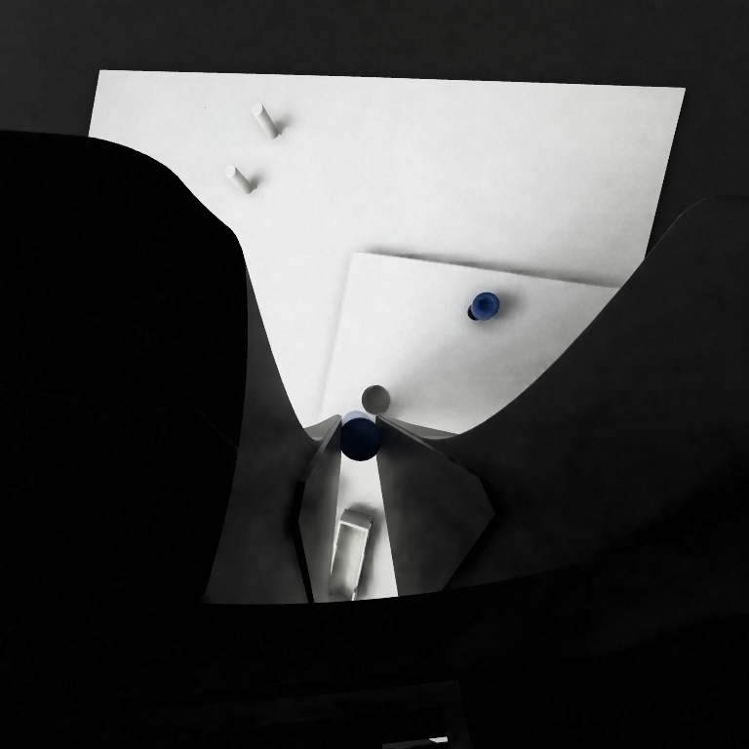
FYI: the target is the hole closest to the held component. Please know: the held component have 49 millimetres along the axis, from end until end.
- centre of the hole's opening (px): (375, 399)
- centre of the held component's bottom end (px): (356, 425)
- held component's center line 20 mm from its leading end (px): (357, 429)
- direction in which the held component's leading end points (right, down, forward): [-0.09, 0.07, 0.99]
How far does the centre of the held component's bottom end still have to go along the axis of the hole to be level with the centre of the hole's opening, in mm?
Unclear from nearly end-on: probably 1 to 18 mm. A side view would help.
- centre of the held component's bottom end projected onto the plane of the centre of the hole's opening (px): (361, 421)
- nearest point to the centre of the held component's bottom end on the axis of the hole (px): (371, 401)
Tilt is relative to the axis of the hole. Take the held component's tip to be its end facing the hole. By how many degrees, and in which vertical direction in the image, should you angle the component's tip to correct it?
4° up
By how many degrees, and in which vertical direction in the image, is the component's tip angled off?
4° down
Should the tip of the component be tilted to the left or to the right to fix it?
The tip should be tilted to the right.
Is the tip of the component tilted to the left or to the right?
The tip is tilted to the left.
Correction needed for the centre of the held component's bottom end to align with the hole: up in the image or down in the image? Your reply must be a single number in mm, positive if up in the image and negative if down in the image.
12.6
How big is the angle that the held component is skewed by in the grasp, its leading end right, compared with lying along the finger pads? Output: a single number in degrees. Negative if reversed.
0
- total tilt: 16°
